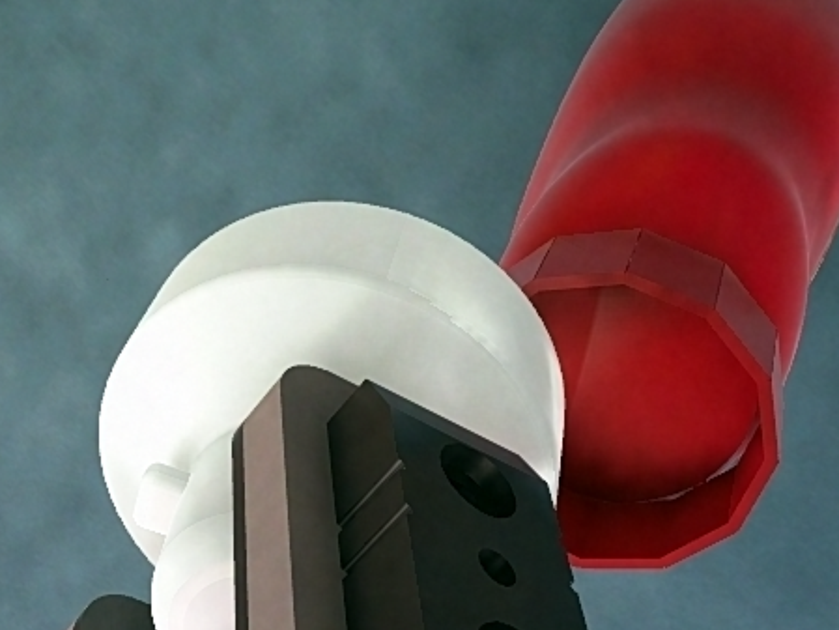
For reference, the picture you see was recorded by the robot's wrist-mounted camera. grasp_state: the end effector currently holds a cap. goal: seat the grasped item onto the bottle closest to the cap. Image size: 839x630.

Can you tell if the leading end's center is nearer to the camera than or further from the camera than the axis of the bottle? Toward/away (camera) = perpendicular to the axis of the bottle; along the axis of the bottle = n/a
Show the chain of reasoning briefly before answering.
Leading end at (347, 395), bottle at (601, 429)
Gap along the axis ≈ 18.2 mm
Pushed straight on, it lands at (395, 322)
Its miss has a component of 10.7 px nearer to the camera
Scale that way ≈ 8.2 px/mm
Offset = 10.7 / 8.2 = 1.3 mm
Final answer: nearer
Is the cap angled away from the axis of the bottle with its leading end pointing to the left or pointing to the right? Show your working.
Leading end at (347, 395)
10 mm back along its center line: (327, 452)
If it were straight, that would be at (315, 442)
The difference has a component of 14.9 px to the right
At about 10.81 px/mm, that's 14.9 / 10.81 = 1.4 mm
Its back end leans asin(1.4 / 10) = 8° that way, so its leading end points to the left
Final answer: left
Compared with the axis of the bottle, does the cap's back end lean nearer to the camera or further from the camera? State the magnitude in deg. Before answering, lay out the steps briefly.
If it were straight, the cap would be seen about 32° from end-on
It's seen about 34° from end-on
Its back end leans 34 - 32 = 2° further from the camera, so its leading end points nearer to the camera
Final answer: further, 2°
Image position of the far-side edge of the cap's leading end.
(284, 547)
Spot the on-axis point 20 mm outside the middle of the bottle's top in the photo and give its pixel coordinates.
(572, 525)
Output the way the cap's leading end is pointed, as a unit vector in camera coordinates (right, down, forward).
[0.23, -0.51, 0.83]
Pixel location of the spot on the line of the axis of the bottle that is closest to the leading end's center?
(574, 516)
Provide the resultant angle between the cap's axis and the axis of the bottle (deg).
8°
